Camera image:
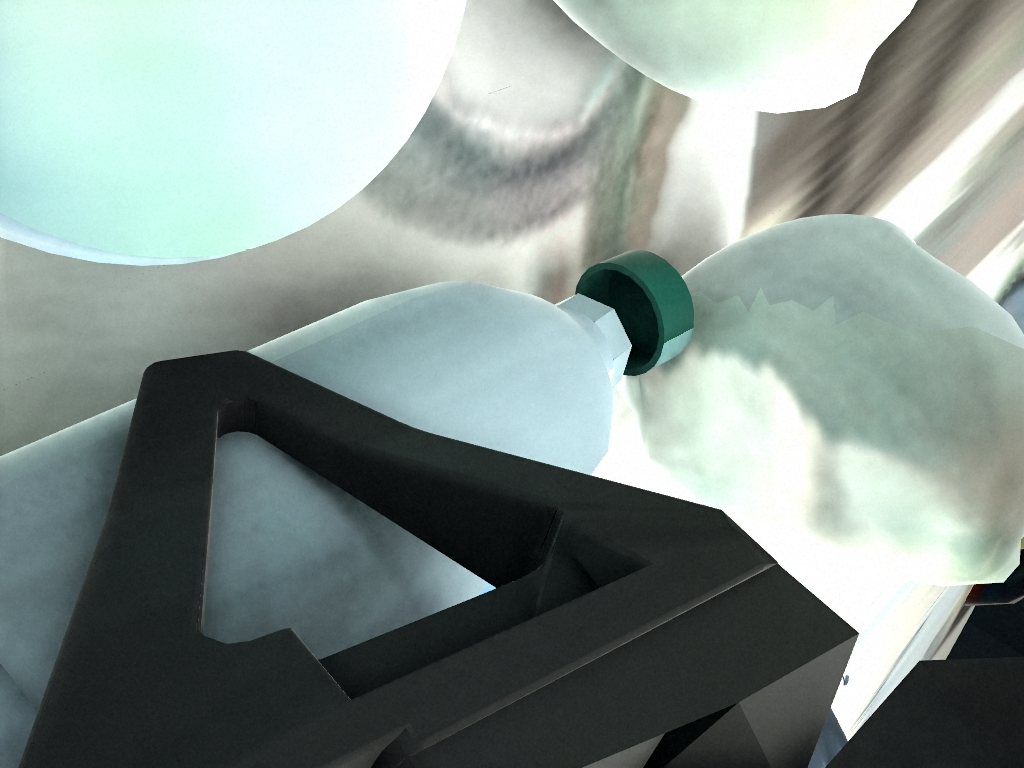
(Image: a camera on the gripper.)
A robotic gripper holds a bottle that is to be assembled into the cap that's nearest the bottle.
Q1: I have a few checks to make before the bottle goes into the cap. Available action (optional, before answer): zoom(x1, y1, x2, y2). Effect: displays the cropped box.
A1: zoom(340, 90, 790, 540)
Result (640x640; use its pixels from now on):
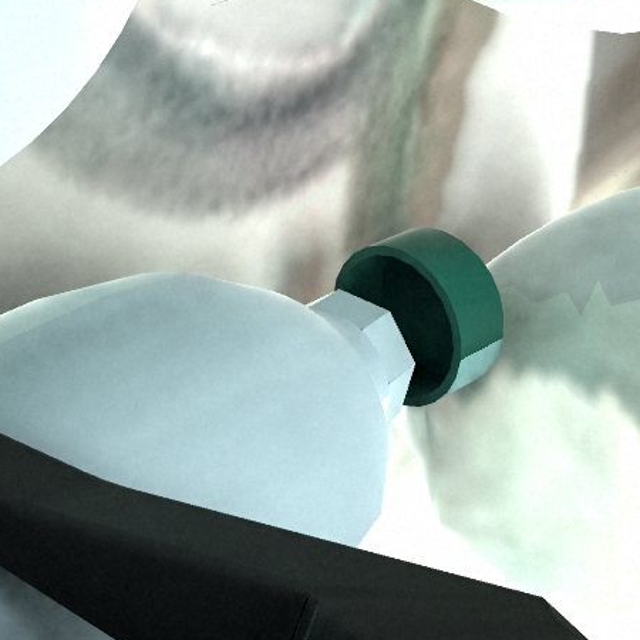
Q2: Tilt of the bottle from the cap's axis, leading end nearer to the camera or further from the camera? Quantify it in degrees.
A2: 16° further
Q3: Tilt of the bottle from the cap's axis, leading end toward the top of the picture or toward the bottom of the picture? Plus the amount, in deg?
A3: 5° up
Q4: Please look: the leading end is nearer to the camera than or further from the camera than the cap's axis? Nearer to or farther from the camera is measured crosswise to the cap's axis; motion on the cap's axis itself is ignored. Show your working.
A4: Leading end at (348, 360), cap at (393, 327)
Gap along the axis ≈ 11.9 mm
Pushed straight in, it lands at (388, 340)
Its miss has a component of 9.9 px further from the camera
Scale that way ≈ 3.39 px/mm
Offset = 9.9 / 3.39 = 2.9 mm
Answer: further
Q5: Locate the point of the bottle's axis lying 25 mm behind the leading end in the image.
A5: (283, 405)
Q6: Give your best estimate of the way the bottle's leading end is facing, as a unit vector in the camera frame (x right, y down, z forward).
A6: [0.53, -0.37, 0.76]
